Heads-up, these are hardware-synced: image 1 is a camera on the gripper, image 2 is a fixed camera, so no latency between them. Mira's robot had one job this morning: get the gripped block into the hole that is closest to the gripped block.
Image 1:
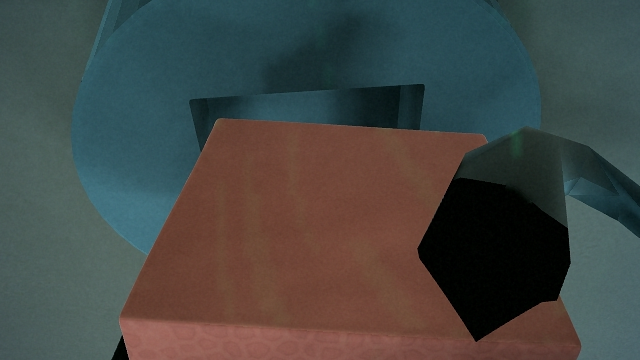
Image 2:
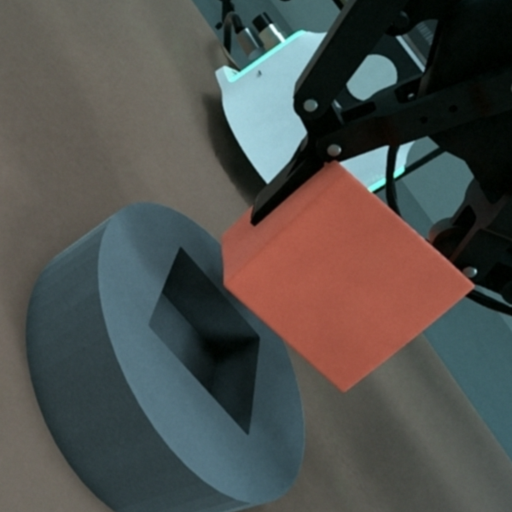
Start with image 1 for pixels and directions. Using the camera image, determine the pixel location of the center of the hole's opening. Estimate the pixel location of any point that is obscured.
[313, 173]
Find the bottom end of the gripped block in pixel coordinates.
[345, 231]
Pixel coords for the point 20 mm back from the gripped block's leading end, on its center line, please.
[343, 287]
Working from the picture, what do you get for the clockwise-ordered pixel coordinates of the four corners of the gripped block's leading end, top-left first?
[215, 116], [490, 129], [448, 322], [232, 309]
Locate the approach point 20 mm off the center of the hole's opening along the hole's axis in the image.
[318, 226]
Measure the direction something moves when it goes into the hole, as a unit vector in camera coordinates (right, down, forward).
[-0.09, -0.73, 0.68]
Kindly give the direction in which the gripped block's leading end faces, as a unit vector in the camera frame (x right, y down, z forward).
[0.06, -0.54, 0.84]
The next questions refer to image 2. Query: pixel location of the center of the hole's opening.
[211, 332]
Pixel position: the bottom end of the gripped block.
[274, 305]
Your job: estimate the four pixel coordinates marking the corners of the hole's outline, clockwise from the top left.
[180, 245], [261, 337], [248, 436], [147, 325]
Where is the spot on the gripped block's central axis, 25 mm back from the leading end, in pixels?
[319, 265]
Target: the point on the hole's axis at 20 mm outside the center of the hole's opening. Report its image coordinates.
[248, 313]
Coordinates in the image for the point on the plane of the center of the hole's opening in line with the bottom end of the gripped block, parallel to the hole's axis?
[222, 331]
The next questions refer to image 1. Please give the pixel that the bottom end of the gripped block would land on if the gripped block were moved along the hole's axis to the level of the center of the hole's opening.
[333, 153]
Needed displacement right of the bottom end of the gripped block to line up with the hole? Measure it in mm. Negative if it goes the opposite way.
-7
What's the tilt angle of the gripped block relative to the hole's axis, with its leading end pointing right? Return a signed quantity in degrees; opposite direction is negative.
+6.9
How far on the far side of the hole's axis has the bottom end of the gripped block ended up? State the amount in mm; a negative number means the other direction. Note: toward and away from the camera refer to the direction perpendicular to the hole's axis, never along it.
-7
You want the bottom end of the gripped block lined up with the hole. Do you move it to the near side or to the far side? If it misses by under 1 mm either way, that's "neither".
far side
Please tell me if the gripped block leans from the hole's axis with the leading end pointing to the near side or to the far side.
far side
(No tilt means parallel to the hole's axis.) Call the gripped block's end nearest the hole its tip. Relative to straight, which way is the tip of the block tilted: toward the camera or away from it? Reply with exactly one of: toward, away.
away
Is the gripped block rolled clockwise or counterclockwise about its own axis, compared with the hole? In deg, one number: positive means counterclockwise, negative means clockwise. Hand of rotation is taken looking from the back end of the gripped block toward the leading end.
-2.7
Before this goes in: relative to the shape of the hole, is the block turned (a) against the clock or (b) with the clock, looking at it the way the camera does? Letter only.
b
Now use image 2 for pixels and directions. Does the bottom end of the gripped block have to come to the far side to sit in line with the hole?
no
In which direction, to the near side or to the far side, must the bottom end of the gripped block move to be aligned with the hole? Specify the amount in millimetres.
10 mm to the near side
